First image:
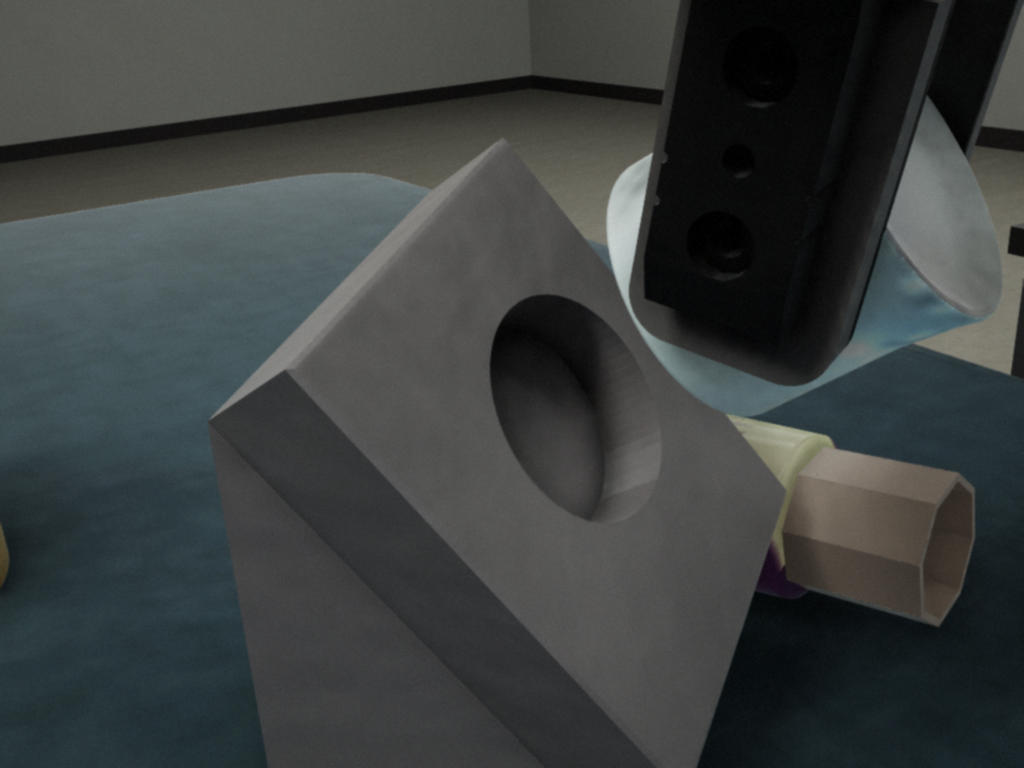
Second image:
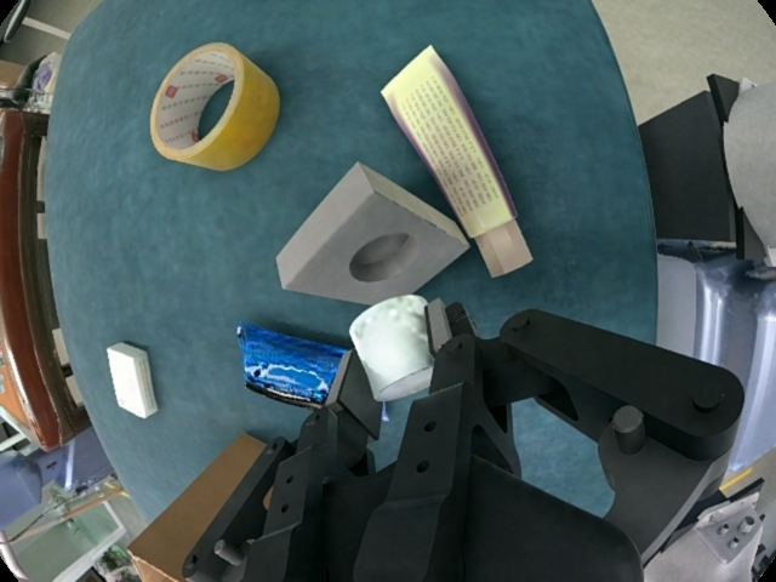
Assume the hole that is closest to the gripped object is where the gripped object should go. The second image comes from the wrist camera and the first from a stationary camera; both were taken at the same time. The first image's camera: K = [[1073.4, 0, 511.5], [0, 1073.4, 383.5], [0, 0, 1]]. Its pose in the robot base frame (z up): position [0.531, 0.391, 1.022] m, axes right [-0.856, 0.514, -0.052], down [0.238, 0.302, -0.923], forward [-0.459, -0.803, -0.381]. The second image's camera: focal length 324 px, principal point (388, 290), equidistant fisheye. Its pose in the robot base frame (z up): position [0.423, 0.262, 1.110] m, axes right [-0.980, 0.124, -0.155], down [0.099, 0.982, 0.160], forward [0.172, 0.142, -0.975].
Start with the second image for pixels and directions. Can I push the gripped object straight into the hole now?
Not yet. Shift the gripped object 9.1 mm right and 5.8 mm away from the camera. Then guide it straight in.
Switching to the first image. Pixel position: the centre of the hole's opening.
(581, 405)
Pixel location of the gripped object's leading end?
(700, 287)
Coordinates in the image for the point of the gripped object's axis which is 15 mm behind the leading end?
(802, 233)
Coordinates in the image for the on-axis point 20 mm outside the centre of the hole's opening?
(685, 357)
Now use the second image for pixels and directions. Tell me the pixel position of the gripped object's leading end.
(388, 318)
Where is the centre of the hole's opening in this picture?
(385, 259)
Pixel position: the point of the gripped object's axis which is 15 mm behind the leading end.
(402, 350)
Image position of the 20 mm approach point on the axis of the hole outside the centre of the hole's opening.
(400, 293)
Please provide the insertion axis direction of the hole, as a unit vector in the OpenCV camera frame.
[-0.35, -0.81, 0.47]
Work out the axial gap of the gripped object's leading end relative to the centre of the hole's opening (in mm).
31.7
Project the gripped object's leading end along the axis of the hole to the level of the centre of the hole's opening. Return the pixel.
(364, 260)
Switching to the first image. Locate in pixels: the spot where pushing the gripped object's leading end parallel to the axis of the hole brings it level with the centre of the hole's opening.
(528, 376)
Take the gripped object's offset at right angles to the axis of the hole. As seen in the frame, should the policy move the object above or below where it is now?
Below
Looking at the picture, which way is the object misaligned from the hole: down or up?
Up
